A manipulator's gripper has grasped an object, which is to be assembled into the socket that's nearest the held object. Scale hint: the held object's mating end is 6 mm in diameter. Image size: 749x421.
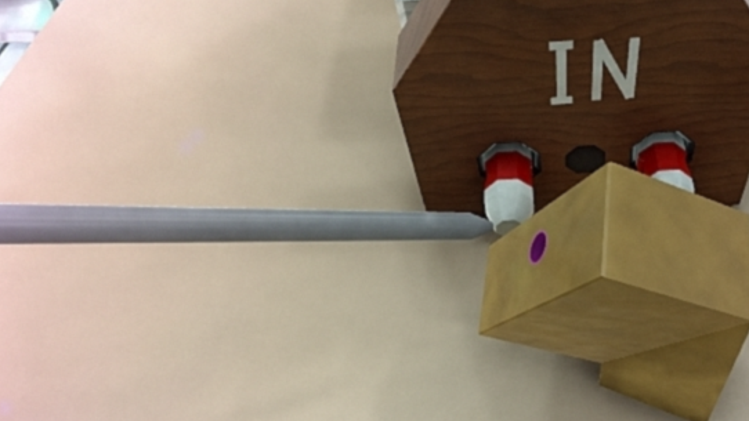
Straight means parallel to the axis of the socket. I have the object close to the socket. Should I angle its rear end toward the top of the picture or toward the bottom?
Top
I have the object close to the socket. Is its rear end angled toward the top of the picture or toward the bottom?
Bottom
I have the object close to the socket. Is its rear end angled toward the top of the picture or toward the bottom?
Bottom
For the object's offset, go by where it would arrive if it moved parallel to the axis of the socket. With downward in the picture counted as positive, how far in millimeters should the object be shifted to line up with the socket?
+1 mm
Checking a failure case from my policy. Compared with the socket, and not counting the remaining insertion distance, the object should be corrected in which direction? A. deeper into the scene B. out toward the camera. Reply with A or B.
B
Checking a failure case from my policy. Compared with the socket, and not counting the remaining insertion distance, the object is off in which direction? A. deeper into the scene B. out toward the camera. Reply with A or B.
A
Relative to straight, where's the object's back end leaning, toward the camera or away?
It's leaning toward the camera.
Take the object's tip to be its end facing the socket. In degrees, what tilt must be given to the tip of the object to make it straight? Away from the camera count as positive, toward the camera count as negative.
-13.8°
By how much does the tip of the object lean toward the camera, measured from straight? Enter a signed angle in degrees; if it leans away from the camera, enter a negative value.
-13.8°
